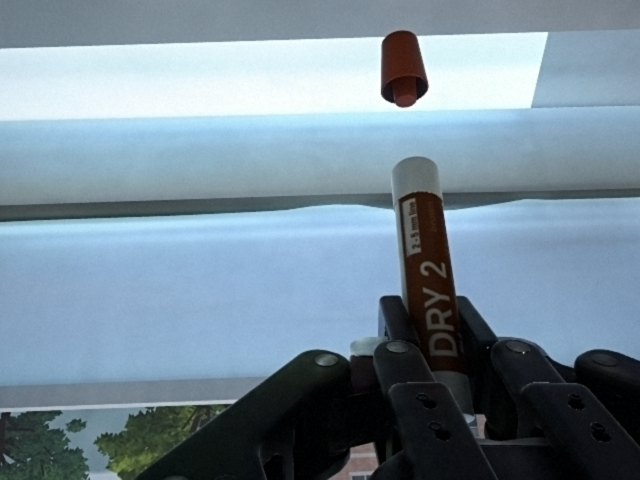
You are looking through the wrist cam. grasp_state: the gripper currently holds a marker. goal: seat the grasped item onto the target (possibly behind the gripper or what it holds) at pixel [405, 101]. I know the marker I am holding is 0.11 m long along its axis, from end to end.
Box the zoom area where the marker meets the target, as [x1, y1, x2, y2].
[320, 80, 540, 300]
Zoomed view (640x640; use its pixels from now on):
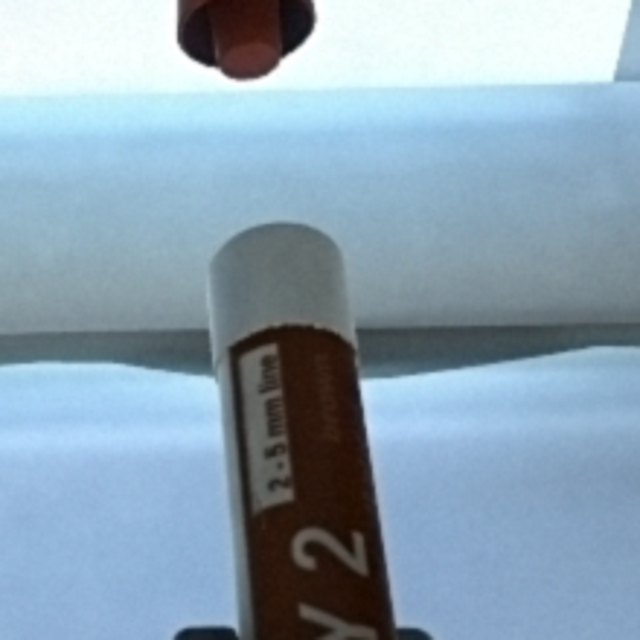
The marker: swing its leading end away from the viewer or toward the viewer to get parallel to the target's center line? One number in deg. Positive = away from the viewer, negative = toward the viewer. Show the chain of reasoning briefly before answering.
If it were straight, the marker would be seen about 63° from end-on
It's seen about 49° from end-on
Its rear end leans 63 - 49 = 14° toward the viewer, so its leading end points away from the viewer
Answer: -14
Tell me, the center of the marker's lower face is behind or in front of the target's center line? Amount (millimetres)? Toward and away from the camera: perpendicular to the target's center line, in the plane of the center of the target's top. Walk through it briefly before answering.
Leading end at [274, 266], target at [250, 63]
Gap along the axis ≈ 28.8 mm
Pushed straight on, it lands at [252, 78]
Its miss has a component of 15.3 px away from the viewer
Scale that way ≈ 4.26 px/mm
Offset = 15.3 / 4.26 = 3.6 mm
Answer: 3.6 mm behind
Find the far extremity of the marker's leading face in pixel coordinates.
[279, 309]
